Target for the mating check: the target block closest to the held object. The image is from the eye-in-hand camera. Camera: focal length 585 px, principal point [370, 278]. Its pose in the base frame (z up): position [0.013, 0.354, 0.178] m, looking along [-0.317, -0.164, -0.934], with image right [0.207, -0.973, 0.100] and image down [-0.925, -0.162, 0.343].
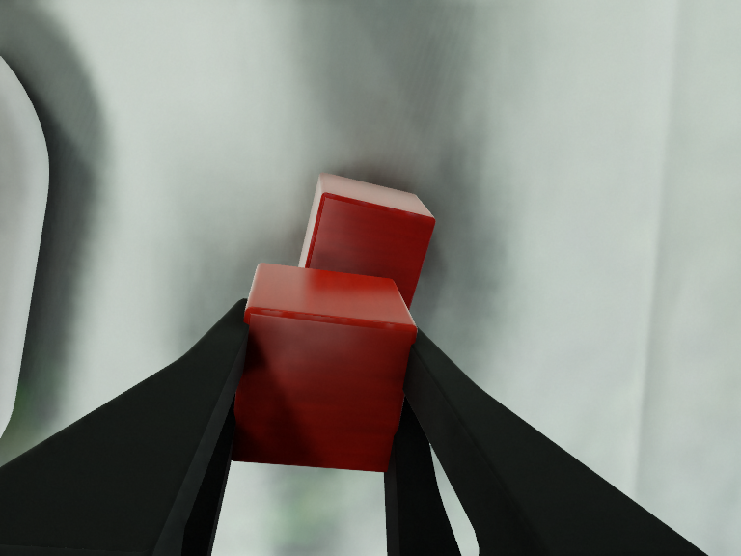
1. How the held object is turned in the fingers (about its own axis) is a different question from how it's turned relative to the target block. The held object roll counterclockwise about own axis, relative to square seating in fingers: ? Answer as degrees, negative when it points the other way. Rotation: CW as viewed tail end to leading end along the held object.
1
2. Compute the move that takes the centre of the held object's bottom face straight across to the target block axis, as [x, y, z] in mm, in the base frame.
[12.7, -10.9, 0.0]
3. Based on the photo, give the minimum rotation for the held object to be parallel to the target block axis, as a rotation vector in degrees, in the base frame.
[0, -3, 0]
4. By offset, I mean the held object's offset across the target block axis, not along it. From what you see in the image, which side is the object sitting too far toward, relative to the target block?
The left
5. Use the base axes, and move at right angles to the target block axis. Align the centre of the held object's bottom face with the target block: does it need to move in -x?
no
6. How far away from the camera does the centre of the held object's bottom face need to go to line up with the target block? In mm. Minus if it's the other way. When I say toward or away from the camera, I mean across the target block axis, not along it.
-8
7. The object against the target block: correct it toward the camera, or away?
toward the camera
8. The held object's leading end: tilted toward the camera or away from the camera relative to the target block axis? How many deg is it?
3° away
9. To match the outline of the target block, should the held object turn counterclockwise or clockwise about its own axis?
clockwise
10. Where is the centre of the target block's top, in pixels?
[366, 262]
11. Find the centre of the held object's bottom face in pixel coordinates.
[318, 333]
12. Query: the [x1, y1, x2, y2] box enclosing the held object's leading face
[243, 260, 394, 398]
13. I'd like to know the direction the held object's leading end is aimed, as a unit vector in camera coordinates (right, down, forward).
[-0.11, -0.29, 0.95]
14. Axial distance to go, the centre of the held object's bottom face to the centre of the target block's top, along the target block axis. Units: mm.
21 mm
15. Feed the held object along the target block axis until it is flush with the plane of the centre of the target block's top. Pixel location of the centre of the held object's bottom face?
[316, 299]
